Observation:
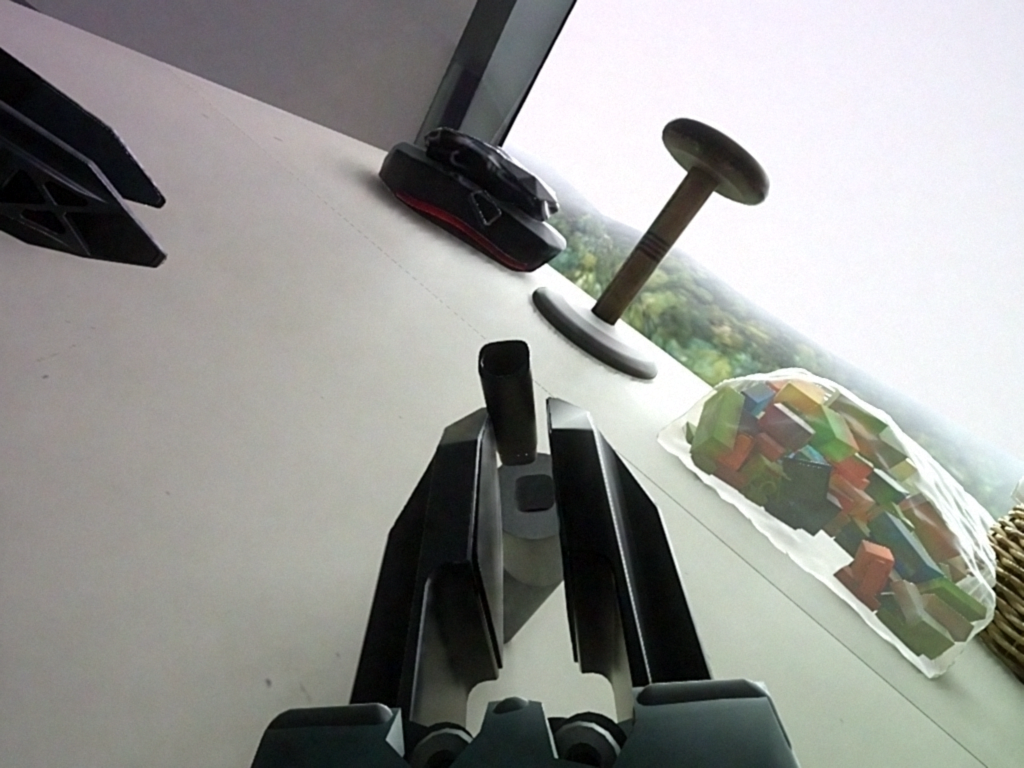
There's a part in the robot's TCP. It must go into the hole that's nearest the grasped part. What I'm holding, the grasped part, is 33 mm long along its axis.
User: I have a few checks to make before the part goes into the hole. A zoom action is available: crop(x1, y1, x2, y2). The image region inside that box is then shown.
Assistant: crop(410, 320, 680, 590)
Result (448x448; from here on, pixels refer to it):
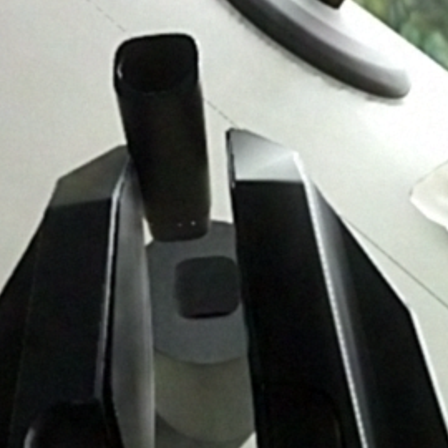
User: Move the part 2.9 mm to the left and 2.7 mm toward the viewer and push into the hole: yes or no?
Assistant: No. That move goes the wrong way. Shift the part 2.9 mm to the right and 2.7 mm toward the viewer. Then push it straight in.
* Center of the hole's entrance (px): (206, 286)
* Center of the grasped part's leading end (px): (179, 215)
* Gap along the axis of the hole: 17.2 mm
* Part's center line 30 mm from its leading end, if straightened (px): (161, 78)
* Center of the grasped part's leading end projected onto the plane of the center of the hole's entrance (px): (187, 274)
